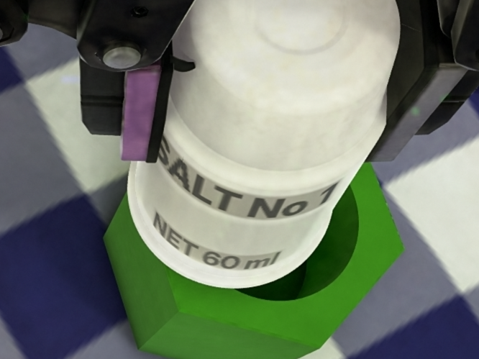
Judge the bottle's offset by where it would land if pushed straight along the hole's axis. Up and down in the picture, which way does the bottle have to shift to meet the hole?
Up
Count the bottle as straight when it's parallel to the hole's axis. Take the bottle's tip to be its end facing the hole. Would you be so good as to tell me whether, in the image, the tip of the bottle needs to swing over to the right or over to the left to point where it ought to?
It needs to swing 8° over to the left.
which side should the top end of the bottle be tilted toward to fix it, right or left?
right
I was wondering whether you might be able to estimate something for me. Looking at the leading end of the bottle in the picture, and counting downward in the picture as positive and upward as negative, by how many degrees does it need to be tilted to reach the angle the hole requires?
-2°
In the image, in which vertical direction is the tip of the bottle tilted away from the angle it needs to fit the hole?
Down
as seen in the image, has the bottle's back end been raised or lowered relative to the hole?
it's been raised.
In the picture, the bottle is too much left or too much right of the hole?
Too much left
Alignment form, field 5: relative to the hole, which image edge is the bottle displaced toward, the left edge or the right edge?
Left edge
